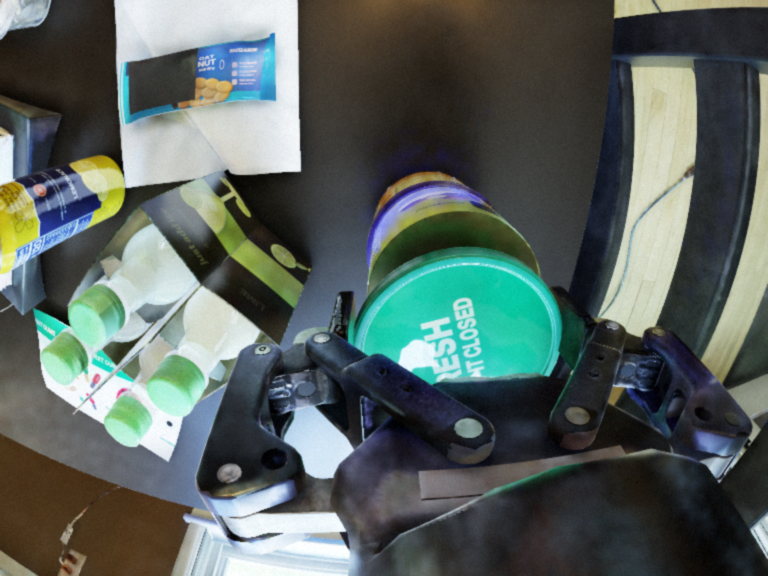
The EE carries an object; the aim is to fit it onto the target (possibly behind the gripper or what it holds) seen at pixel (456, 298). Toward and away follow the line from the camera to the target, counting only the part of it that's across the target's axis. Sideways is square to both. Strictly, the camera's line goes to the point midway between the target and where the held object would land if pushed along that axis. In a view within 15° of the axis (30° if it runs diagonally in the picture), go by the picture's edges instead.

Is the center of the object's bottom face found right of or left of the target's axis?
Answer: Left

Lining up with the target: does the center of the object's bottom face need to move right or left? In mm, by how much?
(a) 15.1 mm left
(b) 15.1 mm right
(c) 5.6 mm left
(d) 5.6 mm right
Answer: d

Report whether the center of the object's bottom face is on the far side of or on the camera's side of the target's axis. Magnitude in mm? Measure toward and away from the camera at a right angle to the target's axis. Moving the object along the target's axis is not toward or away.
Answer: 7.7 mm to the far side
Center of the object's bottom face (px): (458, 347)
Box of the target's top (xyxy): [367, 210, 539, 369]
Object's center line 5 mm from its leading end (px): (460, 354)
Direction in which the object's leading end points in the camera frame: [0.00, -0.43, 0.90]
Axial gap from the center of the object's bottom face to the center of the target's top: 27.1 mm
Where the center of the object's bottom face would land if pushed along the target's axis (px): (449, 315)
